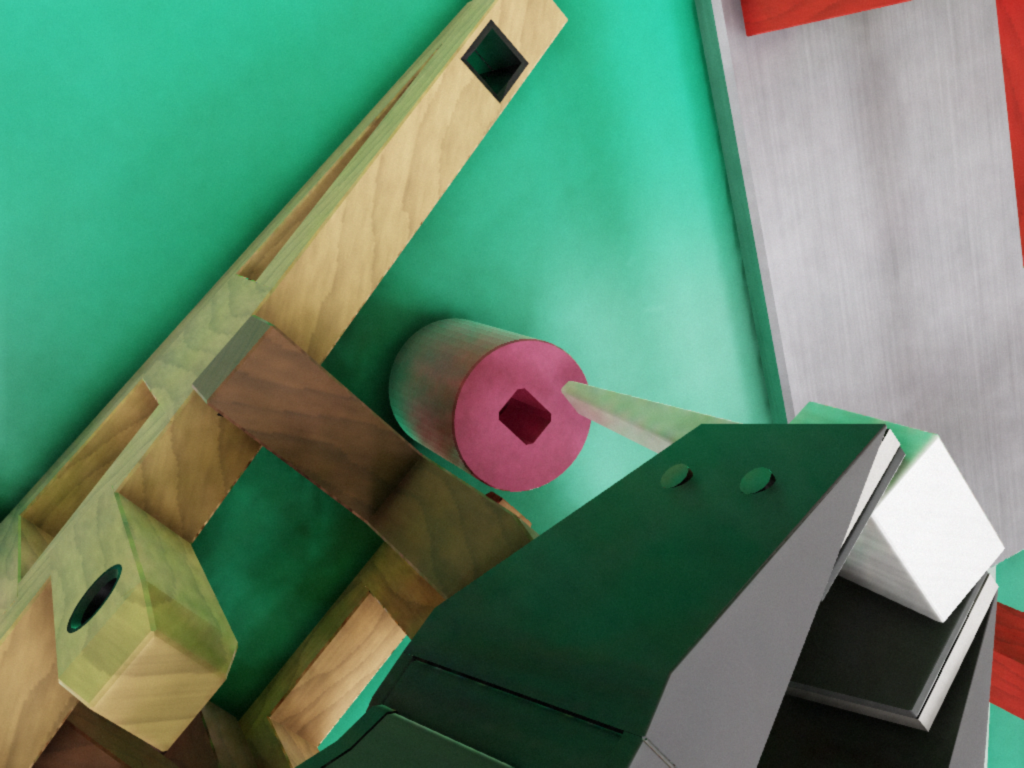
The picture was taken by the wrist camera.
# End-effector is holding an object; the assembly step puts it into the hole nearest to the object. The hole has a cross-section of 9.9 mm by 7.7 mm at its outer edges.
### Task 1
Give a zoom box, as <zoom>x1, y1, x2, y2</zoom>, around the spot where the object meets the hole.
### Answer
<zoom>410, 290, 620, 500</zoom>
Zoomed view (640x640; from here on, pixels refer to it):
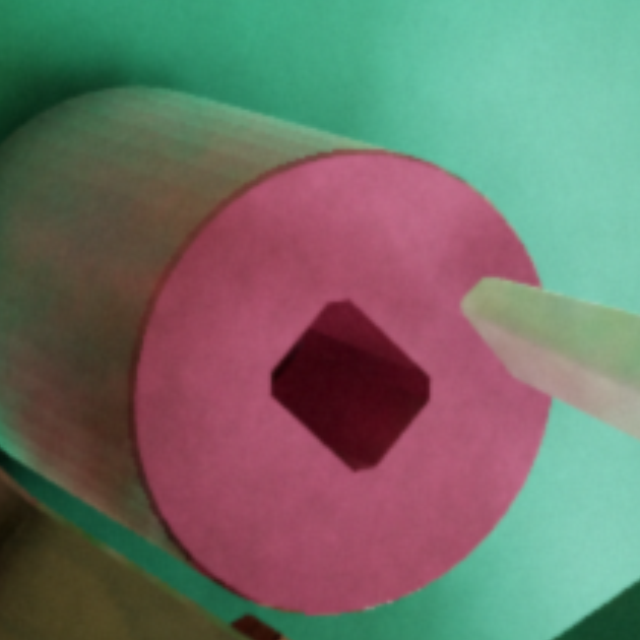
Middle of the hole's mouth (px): (351, 386)
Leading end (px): (499, 325)
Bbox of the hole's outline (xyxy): [260, 289, 440, 481]
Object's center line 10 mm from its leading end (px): (581, 355)
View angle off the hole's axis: 29°
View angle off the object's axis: 31°
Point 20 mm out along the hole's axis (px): (506, 453)
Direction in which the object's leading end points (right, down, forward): [-0.43, -0.16, 0.89]
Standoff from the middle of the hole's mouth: 6 mm
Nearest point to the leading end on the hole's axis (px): (392, 404)
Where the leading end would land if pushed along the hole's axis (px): (456, 309)
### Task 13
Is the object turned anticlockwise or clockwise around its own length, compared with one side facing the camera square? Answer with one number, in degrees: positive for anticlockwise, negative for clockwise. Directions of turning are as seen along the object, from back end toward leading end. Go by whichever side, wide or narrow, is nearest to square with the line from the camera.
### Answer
-28
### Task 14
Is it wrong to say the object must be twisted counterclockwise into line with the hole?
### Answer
No
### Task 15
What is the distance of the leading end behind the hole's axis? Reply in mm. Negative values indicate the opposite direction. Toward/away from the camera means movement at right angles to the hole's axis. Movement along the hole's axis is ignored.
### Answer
5
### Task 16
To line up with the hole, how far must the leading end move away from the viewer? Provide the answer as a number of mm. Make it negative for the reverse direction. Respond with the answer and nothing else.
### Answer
-5
